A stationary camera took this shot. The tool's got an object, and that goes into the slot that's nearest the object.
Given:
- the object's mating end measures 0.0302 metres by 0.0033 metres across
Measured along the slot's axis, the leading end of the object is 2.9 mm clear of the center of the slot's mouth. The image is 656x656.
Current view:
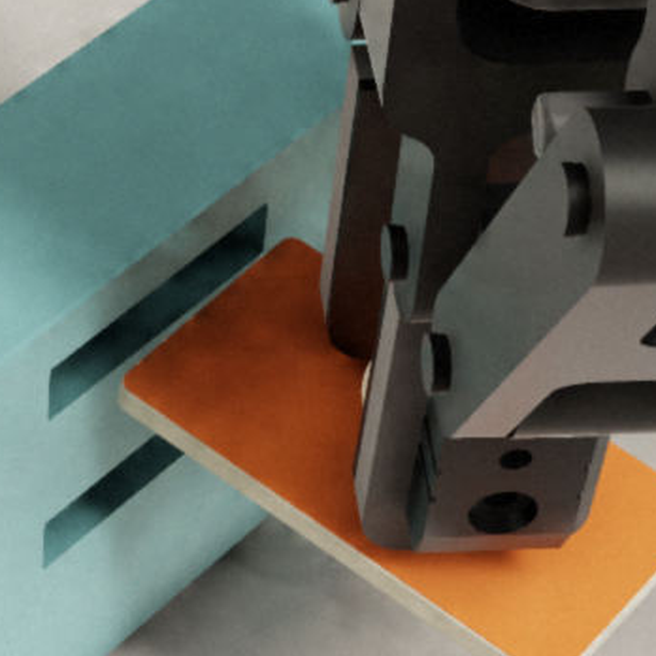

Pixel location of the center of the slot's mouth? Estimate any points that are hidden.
(160, 309)

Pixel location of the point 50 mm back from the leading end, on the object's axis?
(605, 586)

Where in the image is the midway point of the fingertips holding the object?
(453, 376)

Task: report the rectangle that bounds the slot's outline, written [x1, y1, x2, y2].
[47, 201, 268, 422]

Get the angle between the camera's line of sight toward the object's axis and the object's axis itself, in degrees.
71 degrees

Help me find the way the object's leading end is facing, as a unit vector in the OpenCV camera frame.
[-0.75, -0.52, 0.40]

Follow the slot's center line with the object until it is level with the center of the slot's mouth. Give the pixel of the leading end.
(180, 301)

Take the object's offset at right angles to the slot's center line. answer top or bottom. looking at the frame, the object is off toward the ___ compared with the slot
top

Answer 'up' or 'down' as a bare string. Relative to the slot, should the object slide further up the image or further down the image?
down

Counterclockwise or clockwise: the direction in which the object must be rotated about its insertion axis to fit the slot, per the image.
counterclockwise

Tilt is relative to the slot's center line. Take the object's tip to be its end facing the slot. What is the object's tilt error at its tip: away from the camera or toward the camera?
The tip is off by 6° toward the camera.

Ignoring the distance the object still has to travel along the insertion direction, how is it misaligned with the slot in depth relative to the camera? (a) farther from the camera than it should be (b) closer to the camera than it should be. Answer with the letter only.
a

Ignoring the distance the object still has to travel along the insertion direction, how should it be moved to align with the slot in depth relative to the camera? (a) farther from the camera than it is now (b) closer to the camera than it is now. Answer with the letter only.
b

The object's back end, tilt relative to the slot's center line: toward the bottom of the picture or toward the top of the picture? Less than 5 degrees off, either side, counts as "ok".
ok
